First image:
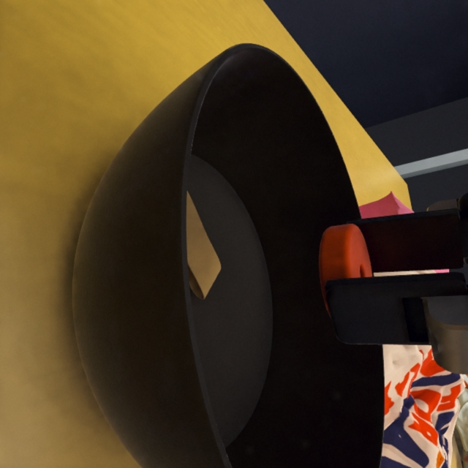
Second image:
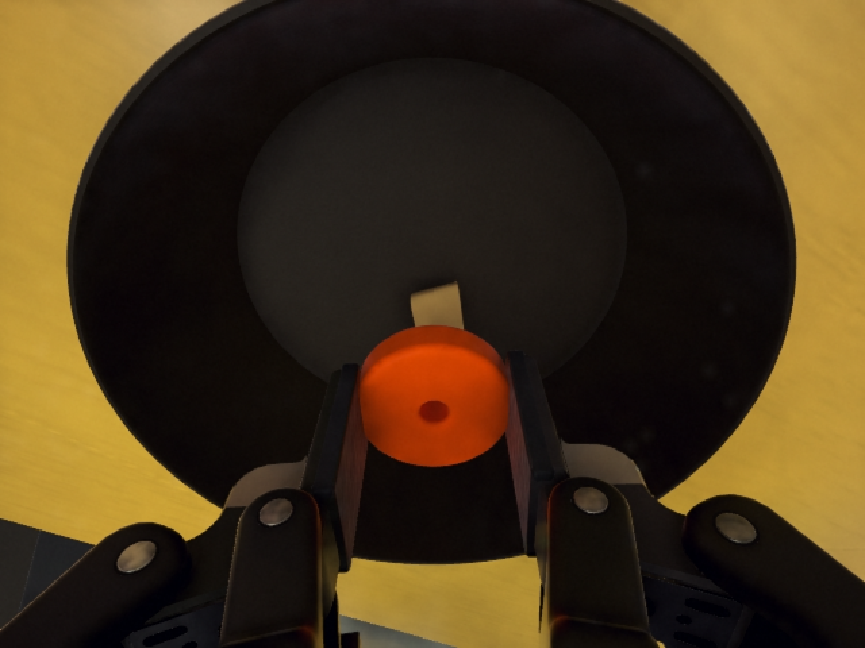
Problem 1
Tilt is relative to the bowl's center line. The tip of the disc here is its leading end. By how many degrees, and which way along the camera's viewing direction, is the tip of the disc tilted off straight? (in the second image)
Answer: 3° away from the camera
